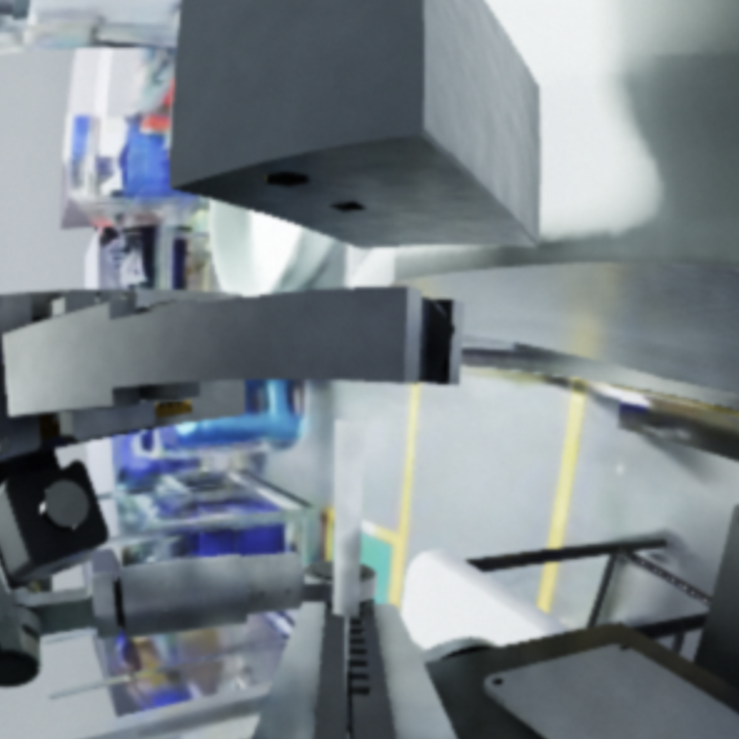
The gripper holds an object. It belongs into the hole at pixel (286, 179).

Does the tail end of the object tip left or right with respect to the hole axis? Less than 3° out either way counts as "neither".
neither

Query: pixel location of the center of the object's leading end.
(349, 420)

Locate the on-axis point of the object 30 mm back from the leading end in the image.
(346, 620)

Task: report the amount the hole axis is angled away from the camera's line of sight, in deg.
71°

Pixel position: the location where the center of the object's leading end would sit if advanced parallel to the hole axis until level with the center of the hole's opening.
(355, 177)

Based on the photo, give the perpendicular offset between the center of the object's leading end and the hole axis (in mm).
9 mm
